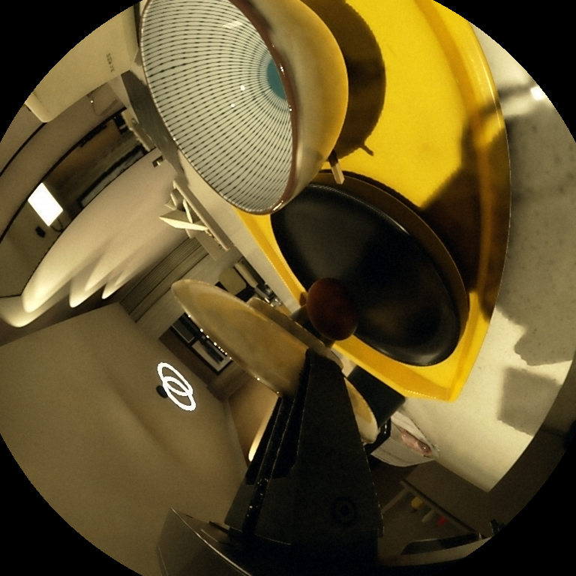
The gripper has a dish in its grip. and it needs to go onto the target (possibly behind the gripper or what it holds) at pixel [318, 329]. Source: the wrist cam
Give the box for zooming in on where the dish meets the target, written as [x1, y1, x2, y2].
[240, 240, 370, 370]
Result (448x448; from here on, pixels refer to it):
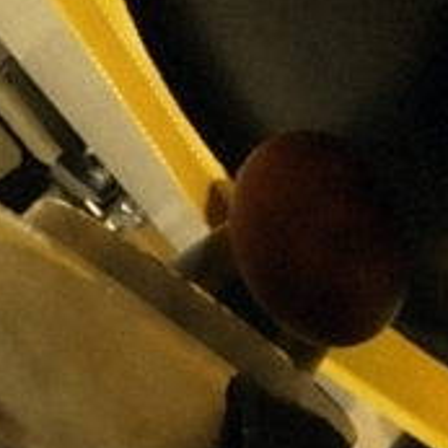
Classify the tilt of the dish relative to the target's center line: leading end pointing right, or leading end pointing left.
left
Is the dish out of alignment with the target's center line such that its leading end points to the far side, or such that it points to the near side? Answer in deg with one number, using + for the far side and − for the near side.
0
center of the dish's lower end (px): [198, 324]
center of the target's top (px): [272, 308]
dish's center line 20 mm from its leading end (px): [142, 395]
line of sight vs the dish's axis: 83 degrees
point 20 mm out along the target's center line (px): [214, 366]
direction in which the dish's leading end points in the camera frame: [0.61, -0.75, 0.25]
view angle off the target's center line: 79 degrees
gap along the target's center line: 17.2 mm
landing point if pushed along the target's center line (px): [252, 270]
